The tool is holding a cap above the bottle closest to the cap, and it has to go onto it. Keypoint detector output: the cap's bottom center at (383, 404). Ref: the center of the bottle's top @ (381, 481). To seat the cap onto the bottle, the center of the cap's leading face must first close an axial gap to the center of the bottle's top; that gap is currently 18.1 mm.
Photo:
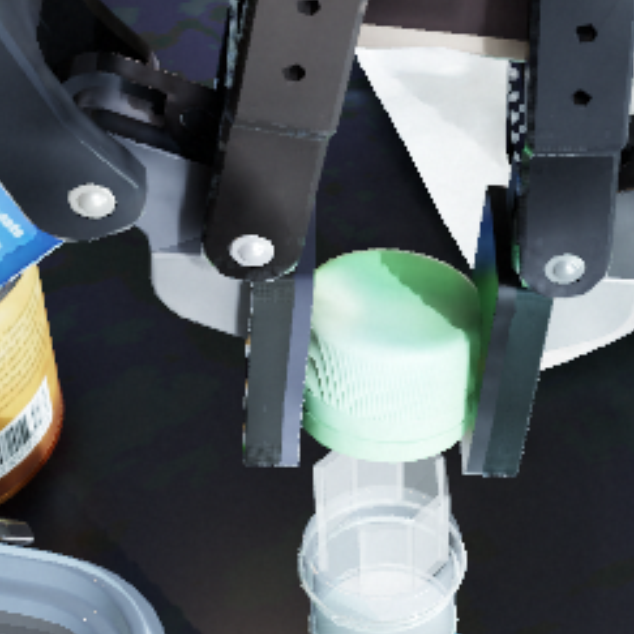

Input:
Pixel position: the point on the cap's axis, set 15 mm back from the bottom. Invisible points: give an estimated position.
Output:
(392, 320)
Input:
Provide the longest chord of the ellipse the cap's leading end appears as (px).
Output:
180 px
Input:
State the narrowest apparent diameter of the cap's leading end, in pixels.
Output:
111 px
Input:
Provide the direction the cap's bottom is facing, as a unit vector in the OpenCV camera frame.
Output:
[-0.21, 0.78, 0.60]
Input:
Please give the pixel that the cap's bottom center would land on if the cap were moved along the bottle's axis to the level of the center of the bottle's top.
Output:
(384, 491)
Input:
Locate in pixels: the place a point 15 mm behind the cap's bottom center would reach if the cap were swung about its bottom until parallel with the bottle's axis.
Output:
(382, 326)
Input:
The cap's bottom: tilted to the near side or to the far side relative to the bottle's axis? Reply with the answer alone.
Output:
Near side
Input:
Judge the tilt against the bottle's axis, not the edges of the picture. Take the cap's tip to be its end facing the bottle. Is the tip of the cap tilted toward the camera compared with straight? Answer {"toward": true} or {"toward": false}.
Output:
{"toward": true}
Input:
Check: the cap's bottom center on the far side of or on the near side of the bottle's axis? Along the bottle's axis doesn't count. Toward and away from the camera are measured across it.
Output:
Near side
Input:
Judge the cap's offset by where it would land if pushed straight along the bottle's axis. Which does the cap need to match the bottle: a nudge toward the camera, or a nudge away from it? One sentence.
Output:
It needs a nudge away from the camera.
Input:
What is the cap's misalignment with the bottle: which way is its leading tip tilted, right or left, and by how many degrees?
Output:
Left, 5 degrees
